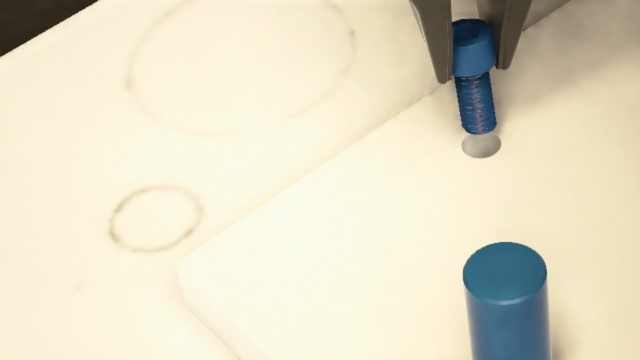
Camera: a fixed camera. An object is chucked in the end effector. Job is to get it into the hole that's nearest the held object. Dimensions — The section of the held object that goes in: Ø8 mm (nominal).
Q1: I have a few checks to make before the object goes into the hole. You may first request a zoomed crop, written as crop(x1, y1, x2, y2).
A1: crop(380, 0, 600, 220)
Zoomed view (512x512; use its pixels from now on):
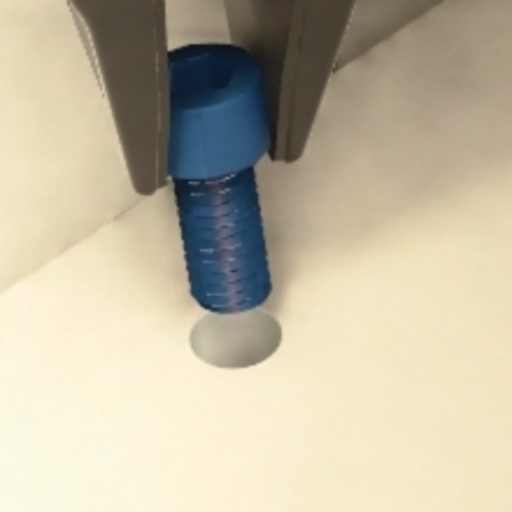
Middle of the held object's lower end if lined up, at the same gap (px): (231, 289)
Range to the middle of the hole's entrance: 38.9 cm
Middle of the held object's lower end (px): (231, 291)
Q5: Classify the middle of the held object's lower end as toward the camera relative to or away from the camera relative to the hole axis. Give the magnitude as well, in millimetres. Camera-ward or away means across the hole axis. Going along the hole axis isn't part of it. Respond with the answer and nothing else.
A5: Toward, 0.3 mm
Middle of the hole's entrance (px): (235, 335)
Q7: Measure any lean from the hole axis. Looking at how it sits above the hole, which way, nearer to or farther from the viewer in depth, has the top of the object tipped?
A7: Away from the viewer
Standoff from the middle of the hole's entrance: 6.4 mm
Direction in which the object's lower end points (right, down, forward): [0.18, 0.81, 0.56]
